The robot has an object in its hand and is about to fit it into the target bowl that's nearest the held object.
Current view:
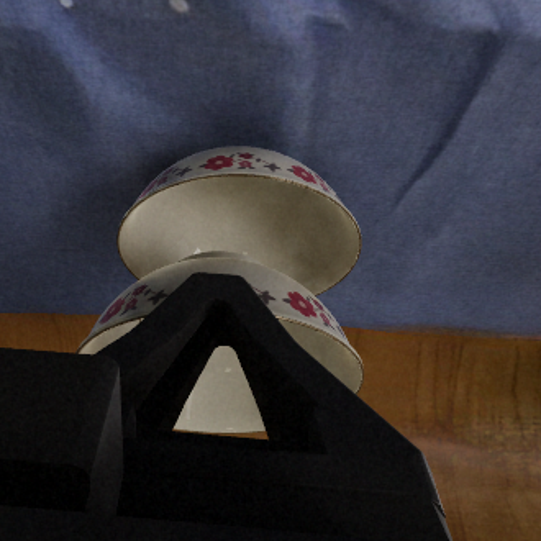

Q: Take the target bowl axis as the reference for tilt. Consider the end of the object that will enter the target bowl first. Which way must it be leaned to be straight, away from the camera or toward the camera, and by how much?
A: Toward the camera, 3.1°
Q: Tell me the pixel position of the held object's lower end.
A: (219, 282)
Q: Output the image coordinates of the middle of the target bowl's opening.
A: (237, 253)
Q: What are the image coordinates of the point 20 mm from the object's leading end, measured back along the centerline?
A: (218, 332)
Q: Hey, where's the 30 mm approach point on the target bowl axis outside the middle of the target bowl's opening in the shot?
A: (237, 327)
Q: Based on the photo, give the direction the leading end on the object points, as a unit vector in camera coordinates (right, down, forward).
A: [0.03, -0.74, 0.67]
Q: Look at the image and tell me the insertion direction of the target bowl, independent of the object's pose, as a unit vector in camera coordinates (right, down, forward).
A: [0.04, -0.78, 0.63]
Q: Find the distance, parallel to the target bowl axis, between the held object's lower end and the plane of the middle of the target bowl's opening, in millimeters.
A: 12 mm
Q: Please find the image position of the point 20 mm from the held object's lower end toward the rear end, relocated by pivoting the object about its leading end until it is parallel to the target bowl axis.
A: (218, 333)
